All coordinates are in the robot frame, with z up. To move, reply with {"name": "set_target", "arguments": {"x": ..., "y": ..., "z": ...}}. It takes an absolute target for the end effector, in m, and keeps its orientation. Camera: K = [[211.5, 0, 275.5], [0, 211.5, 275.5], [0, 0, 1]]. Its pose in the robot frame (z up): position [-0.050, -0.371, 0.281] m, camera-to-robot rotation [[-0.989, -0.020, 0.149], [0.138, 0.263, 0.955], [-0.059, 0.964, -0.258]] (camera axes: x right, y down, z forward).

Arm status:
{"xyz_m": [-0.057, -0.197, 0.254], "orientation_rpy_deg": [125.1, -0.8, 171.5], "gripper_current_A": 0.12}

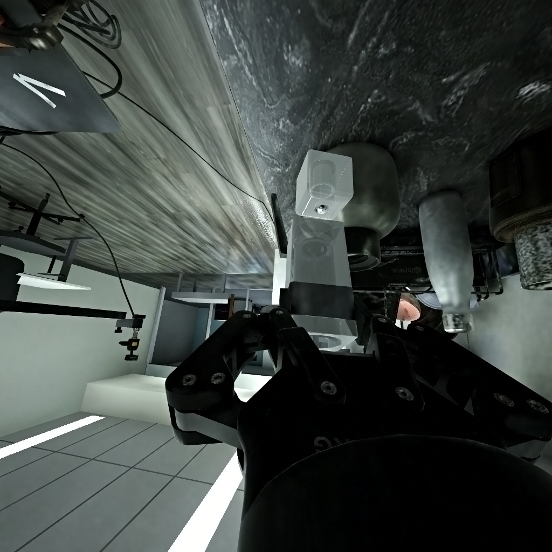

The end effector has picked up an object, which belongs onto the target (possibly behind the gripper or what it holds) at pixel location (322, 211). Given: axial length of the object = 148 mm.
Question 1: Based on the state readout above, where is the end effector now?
[-0.057, -0.197, 0.254]

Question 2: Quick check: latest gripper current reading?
0.12 A

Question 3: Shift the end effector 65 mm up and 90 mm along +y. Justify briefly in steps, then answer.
Now at [-0.057, -0.197, 0.254]
Move by [0.000, 0.090, 0.065]
x: -0.057 + 0.000 = -0.057
y: -0.197 + 0.090 = -0.107
z: 0.254 + 0.065 = 0.319
Answer: {"name": "set_target", "arguments": {"x": -0.057, "y": -0.107, "z": 0.319}}
